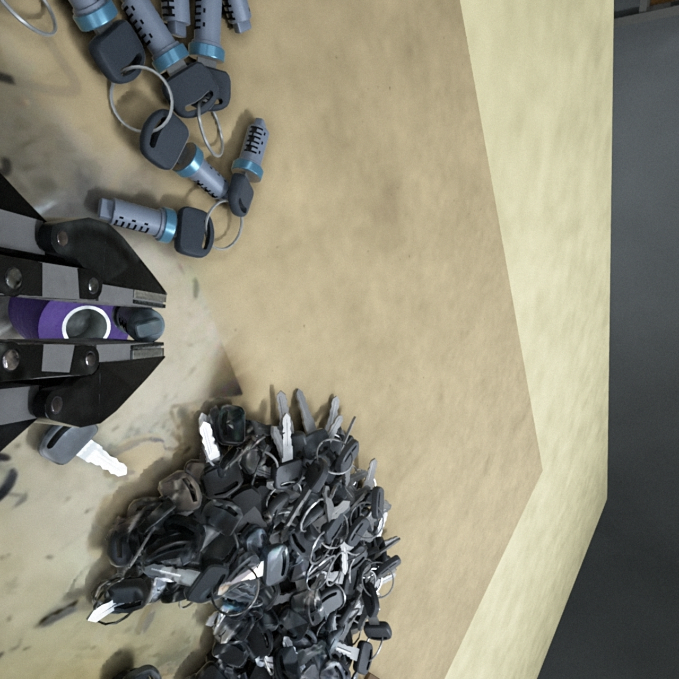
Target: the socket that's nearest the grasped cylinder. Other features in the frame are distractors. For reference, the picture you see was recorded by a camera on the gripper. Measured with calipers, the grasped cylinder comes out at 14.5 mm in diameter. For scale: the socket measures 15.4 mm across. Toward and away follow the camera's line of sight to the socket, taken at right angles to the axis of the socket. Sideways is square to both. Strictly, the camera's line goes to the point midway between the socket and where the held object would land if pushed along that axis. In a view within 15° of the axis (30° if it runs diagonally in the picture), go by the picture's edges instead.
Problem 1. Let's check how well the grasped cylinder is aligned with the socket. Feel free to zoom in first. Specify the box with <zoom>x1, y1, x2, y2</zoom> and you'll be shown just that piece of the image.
<zoom>0, 220, 220, 440</zoom>
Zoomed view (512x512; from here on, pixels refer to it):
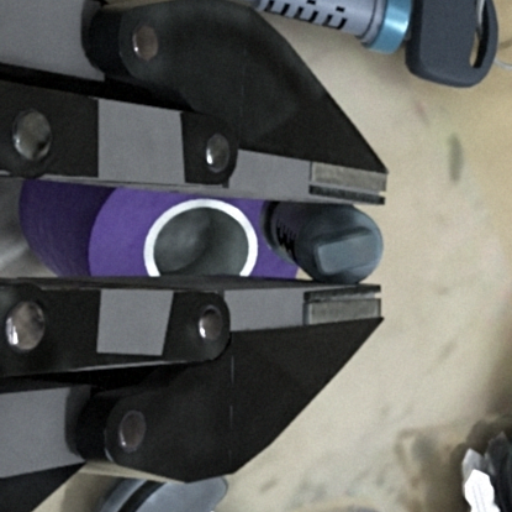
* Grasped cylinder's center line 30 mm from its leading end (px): (347, 252)
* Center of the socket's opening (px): (202, 250)
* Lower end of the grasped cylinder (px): (306, 220)
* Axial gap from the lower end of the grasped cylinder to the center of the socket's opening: 14.9 mm
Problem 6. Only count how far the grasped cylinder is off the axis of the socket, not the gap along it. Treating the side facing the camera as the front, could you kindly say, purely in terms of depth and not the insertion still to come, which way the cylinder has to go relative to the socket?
Toward the front
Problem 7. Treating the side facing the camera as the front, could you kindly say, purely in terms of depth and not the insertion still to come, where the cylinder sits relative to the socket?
Behind it
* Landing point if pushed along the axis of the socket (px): (270, 205)
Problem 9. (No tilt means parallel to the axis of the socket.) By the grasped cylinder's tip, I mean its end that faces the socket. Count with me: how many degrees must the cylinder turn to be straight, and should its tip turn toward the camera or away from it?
12 degrees, toward the camera.
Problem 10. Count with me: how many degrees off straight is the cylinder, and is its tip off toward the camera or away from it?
12 degrees, away from the camera.
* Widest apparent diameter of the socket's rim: 97 px
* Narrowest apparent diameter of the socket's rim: 87 px
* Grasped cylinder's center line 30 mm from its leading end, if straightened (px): (392, 256)
